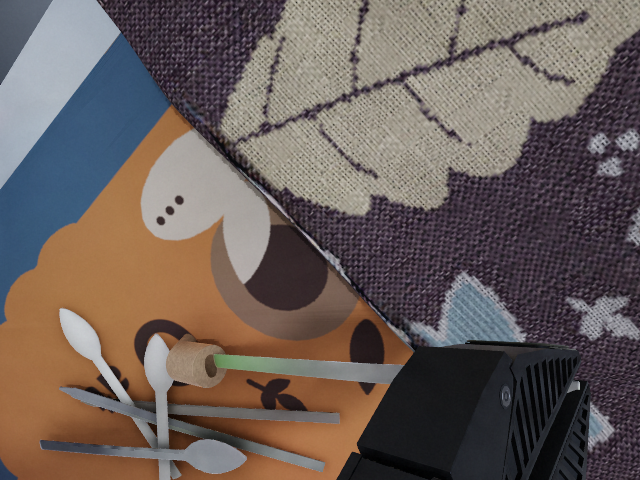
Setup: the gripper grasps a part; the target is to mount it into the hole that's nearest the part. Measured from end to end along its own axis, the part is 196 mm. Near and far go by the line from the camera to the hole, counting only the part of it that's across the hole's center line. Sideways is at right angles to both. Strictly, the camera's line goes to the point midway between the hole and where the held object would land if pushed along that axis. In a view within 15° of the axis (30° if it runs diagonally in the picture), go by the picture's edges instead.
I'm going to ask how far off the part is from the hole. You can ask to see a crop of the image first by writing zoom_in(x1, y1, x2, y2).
zoom_in(170, 310, 270, 410)
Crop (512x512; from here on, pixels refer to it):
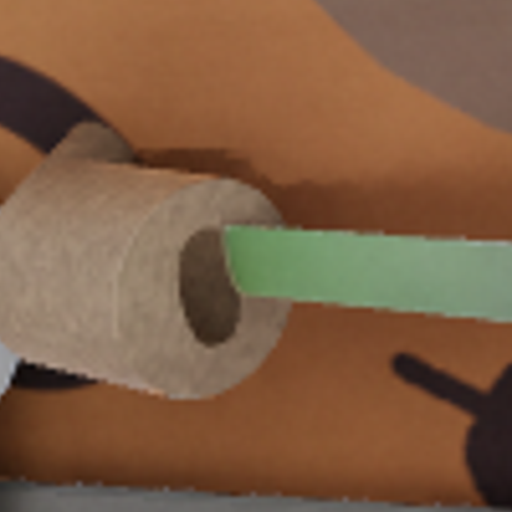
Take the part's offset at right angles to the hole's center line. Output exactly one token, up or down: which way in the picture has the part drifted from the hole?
up
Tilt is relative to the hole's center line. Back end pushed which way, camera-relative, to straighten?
Away from the camera.
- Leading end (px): [234, 259]
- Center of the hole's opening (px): [209, 287]
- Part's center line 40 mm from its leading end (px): [443, 274]
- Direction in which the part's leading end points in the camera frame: [-0.73, 0.15, 0.67]
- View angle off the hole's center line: 35 degrees
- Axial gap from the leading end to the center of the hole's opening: 6.6 mm
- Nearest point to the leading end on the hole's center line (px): [240, 293]
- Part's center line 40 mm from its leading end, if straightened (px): [450, 296]
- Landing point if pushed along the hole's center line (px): [202, 254]
